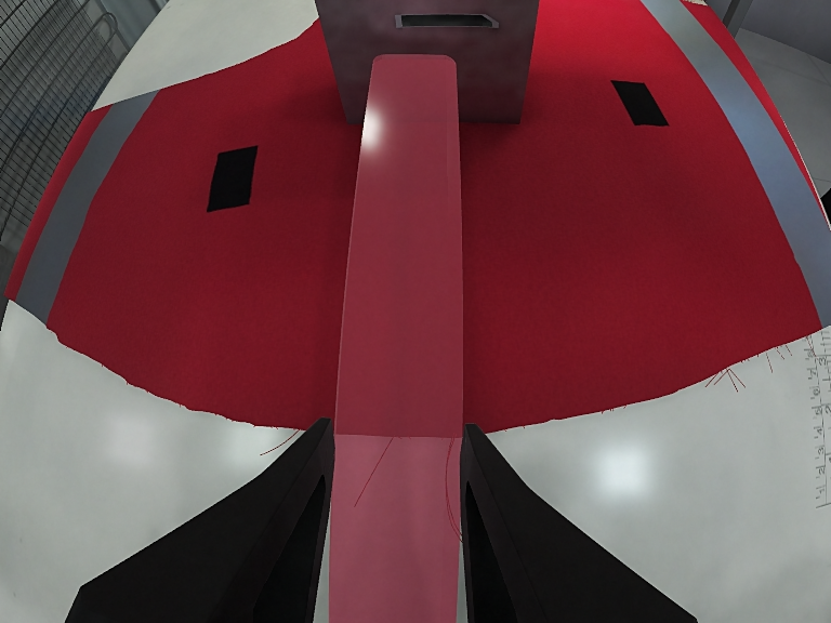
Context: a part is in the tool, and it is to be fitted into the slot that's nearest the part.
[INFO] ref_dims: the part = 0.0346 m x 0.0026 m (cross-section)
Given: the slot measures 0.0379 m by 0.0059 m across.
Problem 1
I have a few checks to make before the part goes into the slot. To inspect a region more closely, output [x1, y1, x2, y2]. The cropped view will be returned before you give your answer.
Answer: [180, 0, 630, 450]
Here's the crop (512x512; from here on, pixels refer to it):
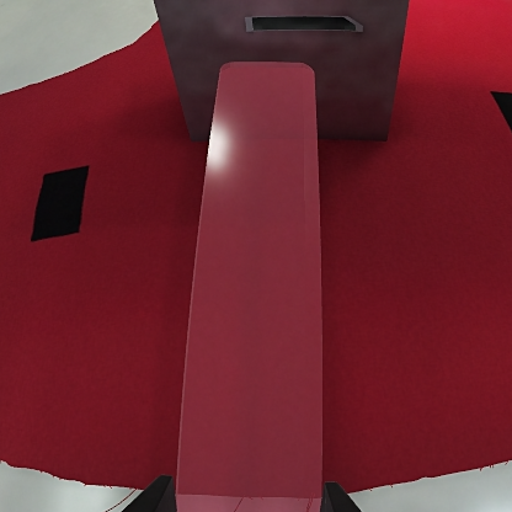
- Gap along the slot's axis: 8.3 mm
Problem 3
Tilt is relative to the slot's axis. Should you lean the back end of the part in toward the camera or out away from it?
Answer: toward
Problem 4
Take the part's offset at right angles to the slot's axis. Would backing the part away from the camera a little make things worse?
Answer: Yes
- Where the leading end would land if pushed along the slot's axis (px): (268, 52)
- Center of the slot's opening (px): (304, 22)
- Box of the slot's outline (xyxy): [251, 16, 356, 30]
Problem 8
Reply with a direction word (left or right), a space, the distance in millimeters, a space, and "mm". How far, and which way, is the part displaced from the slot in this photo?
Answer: left 12.8 mm
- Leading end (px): (267, 64)
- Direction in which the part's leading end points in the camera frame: [0.03, -0.95, 0.32]
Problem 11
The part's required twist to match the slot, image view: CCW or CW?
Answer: CCW
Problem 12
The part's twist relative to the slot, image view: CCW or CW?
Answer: CW
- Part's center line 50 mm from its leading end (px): (262, 159)
